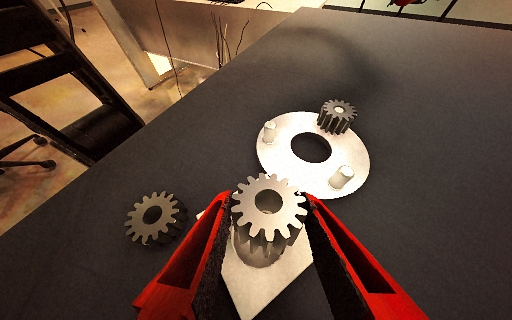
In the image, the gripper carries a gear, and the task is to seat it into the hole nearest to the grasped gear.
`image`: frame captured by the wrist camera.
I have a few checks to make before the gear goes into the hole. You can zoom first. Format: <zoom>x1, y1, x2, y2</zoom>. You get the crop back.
<zoom>180, 160, 320, 300</zoom>
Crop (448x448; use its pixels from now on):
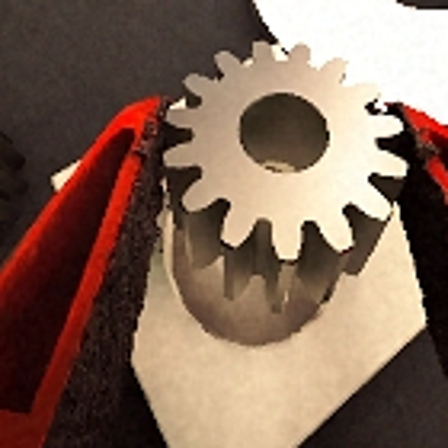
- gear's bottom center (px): (274, 196)
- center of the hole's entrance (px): (253, 237)
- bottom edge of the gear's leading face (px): (280, 313)
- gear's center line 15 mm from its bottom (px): (279, 160)
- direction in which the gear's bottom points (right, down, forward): [-0.02, 0.73, 0.69]

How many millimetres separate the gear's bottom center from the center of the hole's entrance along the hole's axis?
Unclear from nearly end-on: roughly 26 to 40 mm. A side view would settle it.
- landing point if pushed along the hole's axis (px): (268, 222)

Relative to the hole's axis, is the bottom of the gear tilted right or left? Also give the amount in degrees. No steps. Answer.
1° left

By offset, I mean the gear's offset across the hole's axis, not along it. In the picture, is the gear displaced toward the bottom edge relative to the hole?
No

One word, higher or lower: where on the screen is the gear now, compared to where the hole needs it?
higher

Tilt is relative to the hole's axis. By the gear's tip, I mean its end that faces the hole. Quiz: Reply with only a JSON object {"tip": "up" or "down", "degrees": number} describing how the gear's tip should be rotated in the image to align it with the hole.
{"tip": "up", "degrees": 12}

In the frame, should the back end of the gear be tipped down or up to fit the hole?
down
